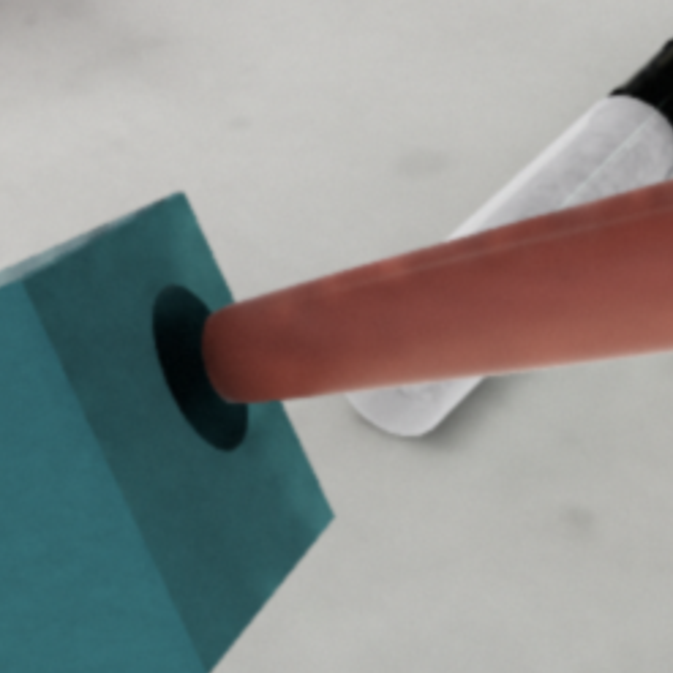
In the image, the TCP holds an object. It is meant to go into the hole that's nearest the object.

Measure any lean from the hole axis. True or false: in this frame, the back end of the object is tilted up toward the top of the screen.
False
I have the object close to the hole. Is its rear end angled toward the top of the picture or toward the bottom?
Bottom
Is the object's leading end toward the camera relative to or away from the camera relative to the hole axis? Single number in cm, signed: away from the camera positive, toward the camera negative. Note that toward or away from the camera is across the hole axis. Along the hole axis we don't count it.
0.0
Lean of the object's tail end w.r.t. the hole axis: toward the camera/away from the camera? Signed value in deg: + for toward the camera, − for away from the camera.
4
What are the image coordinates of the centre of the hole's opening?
(201, 367)
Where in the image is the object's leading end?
(212, 359)
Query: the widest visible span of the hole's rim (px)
177
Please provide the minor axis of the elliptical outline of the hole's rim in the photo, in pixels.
73
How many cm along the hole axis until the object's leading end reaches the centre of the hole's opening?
0.1 cm
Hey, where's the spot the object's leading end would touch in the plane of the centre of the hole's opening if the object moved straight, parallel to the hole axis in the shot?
(202, 363)
